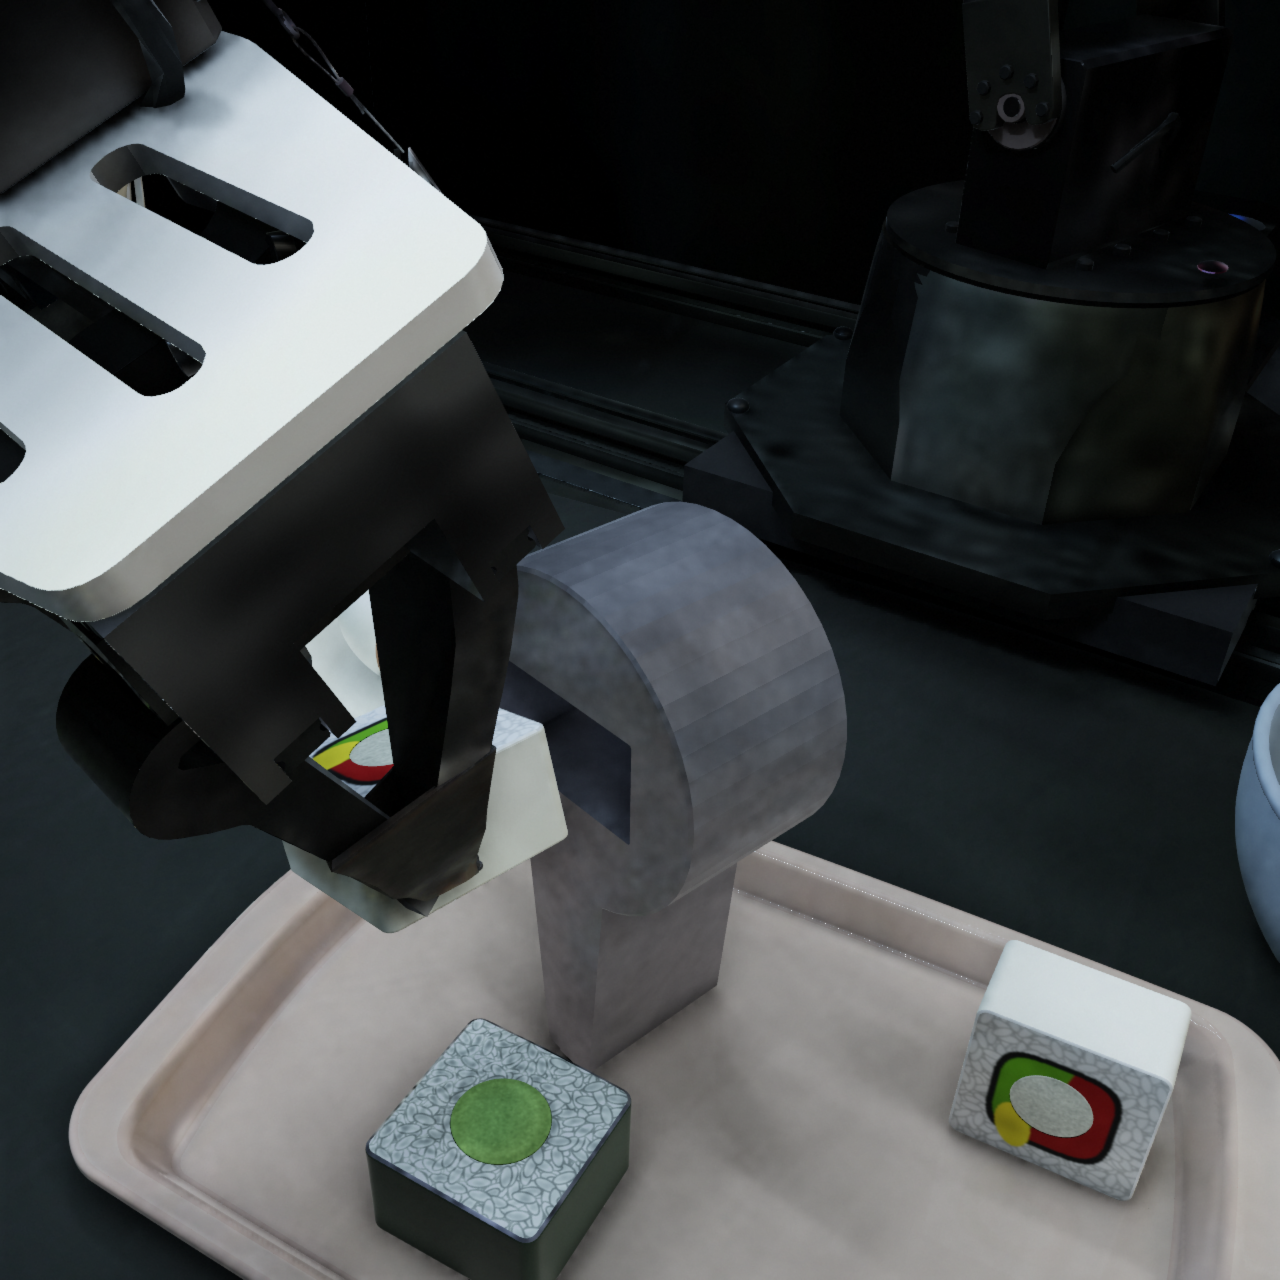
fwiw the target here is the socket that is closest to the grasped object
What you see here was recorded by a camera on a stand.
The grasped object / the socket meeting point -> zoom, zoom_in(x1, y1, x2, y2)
zoom_in(380, 560, 710, 890)
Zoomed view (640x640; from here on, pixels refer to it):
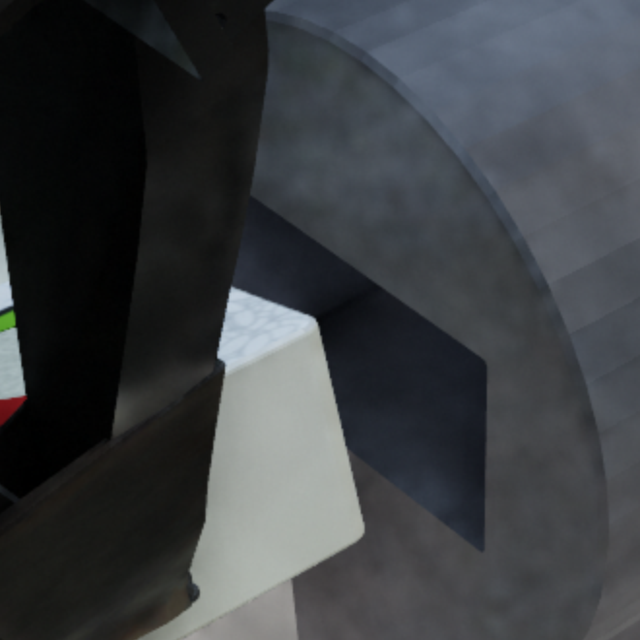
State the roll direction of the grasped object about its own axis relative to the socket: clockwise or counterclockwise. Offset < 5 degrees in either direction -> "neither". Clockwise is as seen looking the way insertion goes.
counterclockwise
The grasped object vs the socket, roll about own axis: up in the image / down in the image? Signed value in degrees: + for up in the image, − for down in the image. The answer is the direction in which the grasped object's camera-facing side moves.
16
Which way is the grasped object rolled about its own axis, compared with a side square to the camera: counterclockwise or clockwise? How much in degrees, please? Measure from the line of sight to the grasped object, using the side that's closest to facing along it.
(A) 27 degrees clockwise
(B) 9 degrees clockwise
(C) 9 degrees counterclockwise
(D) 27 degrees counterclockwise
A
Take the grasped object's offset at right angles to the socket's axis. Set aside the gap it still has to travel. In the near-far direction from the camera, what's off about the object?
It's too far from the camera.
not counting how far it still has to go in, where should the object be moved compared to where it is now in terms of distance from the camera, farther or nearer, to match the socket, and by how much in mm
nearer, 2.7 mm
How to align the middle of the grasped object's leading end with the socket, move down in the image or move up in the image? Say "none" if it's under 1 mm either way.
down
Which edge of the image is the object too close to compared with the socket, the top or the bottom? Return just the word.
top
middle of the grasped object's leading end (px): (233, 377)
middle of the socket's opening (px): (350, 360)
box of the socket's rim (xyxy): [223, 175, 487, 554]
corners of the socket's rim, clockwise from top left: (223, 175), (487, 361), (484, 554), (232, 360)
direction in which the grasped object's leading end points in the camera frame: [0.75, -0.36, 0.56]
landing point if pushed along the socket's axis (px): (322, 334)
